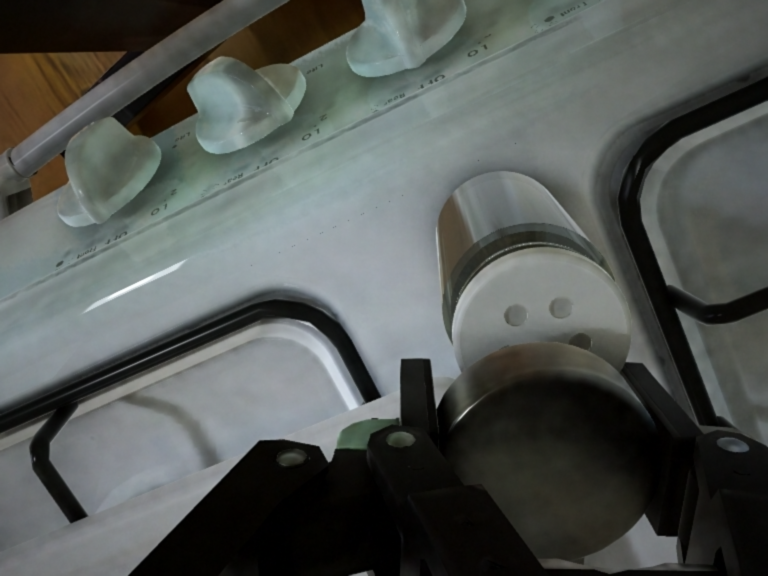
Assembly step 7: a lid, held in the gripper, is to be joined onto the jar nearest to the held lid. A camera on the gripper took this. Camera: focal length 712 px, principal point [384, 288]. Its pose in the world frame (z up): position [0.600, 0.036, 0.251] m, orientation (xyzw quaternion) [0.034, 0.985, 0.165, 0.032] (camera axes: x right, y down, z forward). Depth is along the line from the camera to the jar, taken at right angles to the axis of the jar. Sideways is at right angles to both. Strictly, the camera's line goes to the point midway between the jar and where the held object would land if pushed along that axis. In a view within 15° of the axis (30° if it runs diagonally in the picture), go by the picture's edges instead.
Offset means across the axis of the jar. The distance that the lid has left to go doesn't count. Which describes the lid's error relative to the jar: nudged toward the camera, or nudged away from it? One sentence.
It's nudged away from the camera.
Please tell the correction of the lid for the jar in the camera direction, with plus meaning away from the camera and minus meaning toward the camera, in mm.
-14.0 mm
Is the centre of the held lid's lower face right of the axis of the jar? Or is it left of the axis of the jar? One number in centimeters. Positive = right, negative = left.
-0.81
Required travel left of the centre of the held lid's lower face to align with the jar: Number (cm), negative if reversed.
-0.81
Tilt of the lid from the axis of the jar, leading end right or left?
Left
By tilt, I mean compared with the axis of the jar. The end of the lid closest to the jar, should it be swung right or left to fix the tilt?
It should be swung right.
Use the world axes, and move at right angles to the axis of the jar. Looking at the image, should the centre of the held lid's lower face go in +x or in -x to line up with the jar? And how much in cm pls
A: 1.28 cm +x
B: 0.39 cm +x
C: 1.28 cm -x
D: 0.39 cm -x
D
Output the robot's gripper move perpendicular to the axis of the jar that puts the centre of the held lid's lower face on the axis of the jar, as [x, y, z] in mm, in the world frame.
[-3.9, -15.7, 0.0]
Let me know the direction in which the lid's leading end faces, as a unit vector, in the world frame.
[0.05, -0.01, -1.00]
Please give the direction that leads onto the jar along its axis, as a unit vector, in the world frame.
[0.00, 0.00, -1.00]
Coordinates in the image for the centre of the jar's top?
[542, 339]
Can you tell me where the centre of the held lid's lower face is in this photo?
[534, 435]
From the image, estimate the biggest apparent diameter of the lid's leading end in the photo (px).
210 px
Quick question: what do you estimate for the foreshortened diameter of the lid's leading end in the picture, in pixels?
180 px
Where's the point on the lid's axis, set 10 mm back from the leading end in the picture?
[544, 462]
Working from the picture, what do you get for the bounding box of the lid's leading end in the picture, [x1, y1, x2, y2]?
[430, 340, 639, 522]
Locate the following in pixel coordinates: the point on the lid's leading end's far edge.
[562, 517]
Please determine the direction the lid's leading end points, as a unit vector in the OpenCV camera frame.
[0.00, -0.33, 0.94]
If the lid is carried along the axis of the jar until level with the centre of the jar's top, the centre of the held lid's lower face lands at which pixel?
[525, 404]
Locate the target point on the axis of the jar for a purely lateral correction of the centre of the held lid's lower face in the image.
[553, 366]
